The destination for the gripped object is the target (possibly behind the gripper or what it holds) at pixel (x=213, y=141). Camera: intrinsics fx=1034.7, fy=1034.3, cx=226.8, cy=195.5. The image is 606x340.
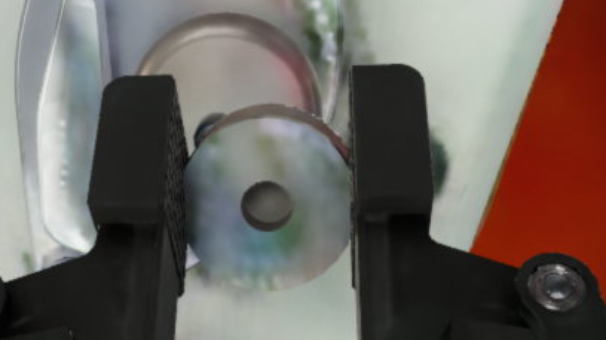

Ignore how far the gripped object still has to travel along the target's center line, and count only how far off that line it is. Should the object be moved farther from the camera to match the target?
No

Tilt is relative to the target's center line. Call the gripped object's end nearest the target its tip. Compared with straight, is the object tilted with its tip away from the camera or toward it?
It's tilted with its tip away from the camera.

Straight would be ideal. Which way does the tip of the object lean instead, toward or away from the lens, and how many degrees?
Away from the lens, 4°

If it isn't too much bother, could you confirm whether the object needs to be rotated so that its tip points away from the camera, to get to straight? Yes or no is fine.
No

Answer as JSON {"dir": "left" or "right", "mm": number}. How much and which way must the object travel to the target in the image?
{"dir": "left", "mm": 8}
